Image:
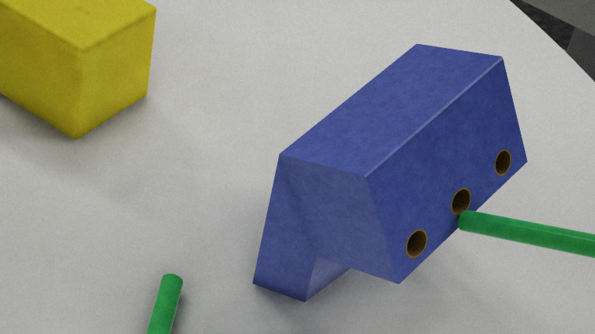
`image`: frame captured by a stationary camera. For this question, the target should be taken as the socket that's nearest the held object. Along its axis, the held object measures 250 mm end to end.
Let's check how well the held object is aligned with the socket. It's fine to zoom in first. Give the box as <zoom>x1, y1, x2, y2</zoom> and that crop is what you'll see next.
<zoom>420, 170, 530, 280</zoom>
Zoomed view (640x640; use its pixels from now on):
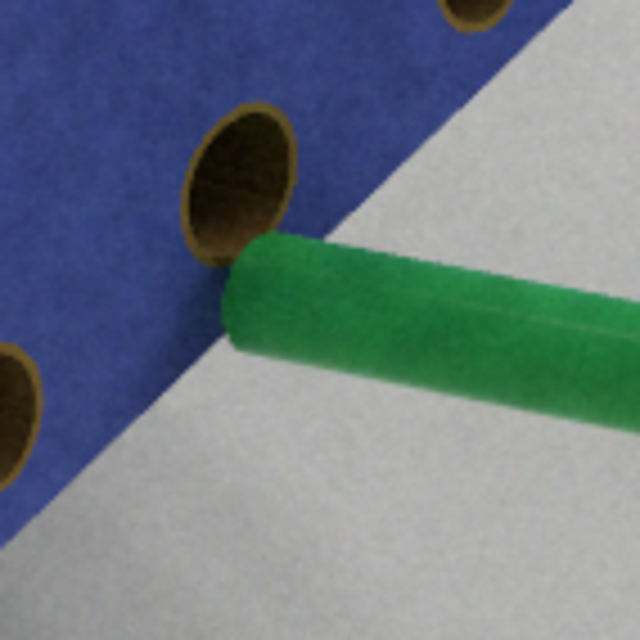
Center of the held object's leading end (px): (264, 293)
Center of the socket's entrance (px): (239, 184)
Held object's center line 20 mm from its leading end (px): (518, 347)
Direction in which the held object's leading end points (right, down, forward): [-0.69, -0.14, 0.71]
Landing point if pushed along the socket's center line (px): (233, 285)
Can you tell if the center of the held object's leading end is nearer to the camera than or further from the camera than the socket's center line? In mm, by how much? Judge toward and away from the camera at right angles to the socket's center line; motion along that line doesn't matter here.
Further, 2 mm
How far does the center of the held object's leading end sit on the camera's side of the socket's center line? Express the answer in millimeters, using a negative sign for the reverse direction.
-2
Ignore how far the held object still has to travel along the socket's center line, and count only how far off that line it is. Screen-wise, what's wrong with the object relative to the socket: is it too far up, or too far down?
It's too far down on the screen.
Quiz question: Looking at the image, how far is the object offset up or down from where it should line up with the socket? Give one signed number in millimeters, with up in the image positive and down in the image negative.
-6 mm
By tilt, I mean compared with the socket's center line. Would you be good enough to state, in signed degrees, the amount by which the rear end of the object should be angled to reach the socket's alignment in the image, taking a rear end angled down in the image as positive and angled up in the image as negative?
+3°
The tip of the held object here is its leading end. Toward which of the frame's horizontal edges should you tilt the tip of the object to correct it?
Toward the top edge
